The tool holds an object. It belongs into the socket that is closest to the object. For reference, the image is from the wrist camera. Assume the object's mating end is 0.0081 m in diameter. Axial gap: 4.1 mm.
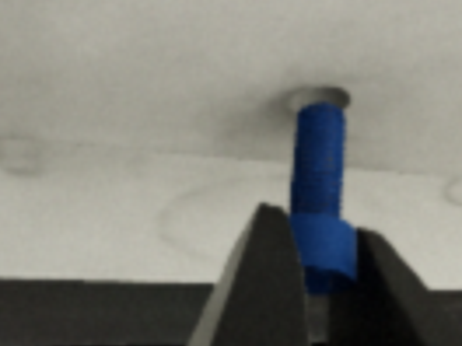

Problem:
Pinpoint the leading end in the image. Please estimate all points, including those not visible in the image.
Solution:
(321, 116)
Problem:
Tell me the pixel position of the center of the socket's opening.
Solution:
(324, 101)
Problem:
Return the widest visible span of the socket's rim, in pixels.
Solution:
52 px
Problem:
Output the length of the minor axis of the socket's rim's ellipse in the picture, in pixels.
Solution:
29 px
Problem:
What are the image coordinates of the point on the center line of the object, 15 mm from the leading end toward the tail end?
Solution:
(315, 198)
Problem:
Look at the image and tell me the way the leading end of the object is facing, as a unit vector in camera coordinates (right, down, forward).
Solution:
[0.04, -0.81, 0.59]
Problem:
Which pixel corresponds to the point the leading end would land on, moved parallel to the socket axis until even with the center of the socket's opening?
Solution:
(320, 96)
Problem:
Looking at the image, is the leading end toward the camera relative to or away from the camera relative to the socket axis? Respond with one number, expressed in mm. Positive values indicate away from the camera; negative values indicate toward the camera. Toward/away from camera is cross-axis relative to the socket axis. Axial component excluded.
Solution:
-1.8
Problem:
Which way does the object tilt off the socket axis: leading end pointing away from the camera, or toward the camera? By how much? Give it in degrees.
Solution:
Away, 1°
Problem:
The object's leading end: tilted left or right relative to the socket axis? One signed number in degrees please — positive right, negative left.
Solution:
7
